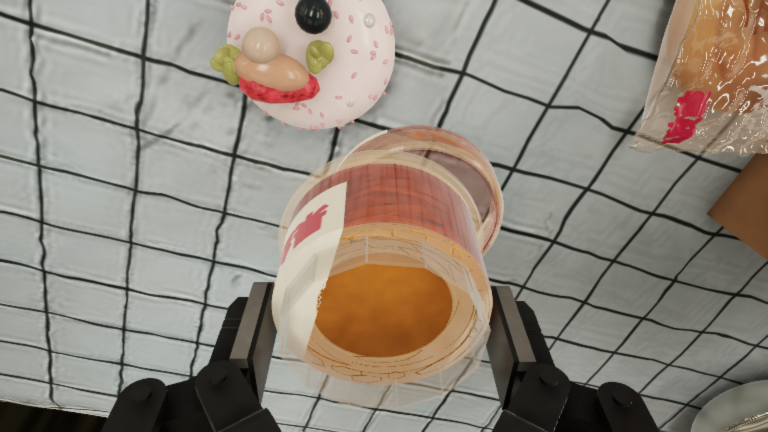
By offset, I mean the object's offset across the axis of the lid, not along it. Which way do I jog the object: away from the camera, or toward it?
toward
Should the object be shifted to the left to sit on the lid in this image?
No
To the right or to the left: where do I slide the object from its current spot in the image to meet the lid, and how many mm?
To the right, 15.4 mm
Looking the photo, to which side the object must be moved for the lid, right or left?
Right
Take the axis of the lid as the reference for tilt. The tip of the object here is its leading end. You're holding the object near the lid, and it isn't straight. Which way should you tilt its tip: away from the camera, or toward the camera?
toward
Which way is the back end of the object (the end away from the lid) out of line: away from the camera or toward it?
Toward it
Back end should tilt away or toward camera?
away
